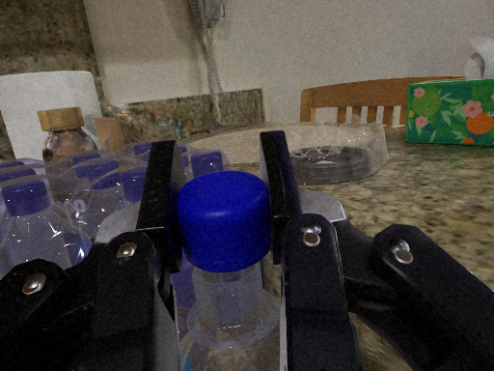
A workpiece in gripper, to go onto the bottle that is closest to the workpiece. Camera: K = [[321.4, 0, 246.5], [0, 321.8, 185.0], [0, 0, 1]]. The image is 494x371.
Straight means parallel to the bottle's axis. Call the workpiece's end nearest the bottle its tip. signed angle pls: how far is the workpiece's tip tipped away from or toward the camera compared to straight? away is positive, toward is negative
+10.1°

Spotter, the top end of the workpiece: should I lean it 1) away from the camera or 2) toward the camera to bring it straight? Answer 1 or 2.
1

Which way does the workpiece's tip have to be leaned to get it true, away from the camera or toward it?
Toward

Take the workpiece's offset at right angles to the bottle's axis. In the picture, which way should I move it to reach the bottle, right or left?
left

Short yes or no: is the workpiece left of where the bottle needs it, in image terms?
No
